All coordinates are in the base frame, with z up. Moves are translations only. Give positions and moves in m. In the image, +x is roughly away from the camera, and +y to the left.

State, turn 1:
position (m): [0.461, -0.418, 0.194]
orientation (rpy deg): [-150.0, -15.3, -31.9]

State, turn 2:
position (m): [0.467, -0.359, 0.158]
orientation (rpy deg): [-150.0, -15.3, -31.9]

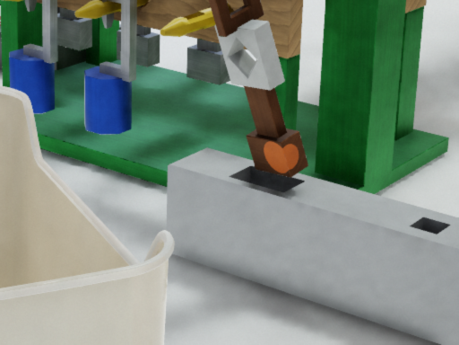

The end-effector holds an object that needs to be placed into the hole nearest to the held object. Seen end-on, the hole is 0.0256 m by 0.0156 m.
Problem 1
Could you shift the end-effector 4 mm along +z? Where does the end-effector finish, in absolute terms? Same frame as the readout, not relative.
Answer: [0.467, -0.359, 0.162]
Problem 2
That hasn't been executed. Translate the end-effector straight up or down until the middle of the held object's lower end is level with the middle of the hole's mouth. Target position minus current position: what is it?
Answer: [0.000, 0.000, -0.007]
